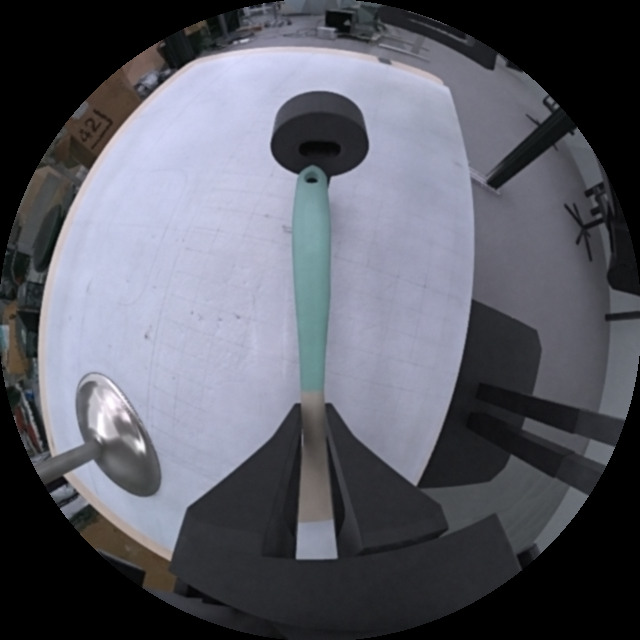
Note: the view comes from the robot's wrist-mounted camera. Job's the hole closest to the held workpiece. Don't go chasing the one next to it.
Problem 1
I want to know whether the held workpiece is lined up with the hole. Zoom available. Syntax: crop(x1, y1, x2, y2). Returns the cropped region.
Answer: crop(230, 100, 410, 280)
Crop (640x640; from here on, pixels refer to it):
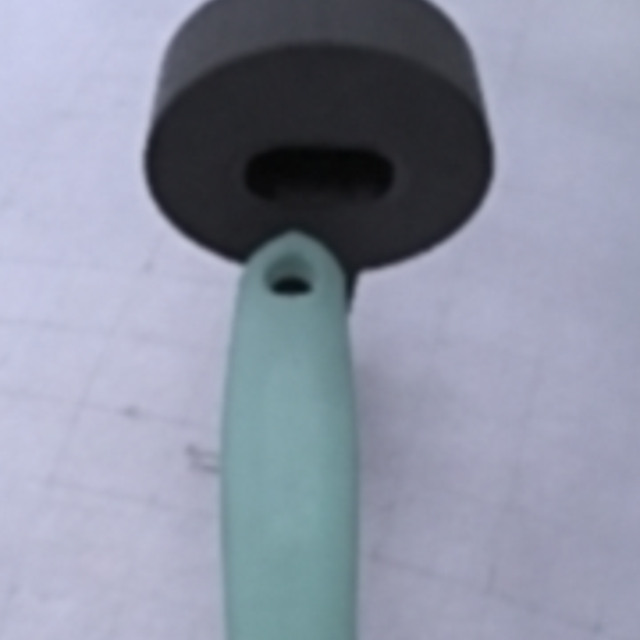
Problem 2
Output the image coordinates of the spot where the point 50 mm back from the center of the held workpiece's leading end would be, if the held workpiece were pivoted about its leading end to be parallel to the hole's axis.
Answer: (292, 560)
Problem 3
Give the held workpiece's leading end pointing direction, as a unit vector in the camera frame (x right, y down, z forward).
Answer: [-0.01, -1.00, -0.06]
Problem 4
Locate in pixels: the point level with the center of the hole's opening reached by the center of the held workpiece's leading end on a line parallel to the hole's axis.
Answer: (294, 223)
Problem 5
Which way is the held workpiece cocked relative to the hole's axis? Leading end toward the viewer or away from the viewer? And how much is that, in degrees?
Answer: Toward, 7°
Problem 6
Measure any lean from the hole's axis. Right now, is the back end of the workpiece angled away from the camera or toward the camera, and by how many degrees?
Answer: Away from the camera, 7 degrees
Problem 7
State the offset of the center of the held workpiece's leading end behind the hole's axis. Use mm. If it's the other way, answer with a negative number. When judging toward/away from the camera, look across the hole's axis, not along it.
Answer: 10.2
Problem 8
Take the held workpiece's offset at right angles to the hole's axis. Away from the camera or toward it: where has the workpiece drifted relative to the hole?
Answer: Away from it
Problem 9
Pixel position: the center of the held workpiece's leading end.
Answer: (293, 243)
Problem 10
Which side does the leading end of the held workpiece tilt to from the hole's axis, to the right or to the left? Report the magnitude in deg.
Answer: 0°
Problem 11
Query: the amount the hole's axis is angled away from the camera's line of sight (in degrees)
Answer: 43°
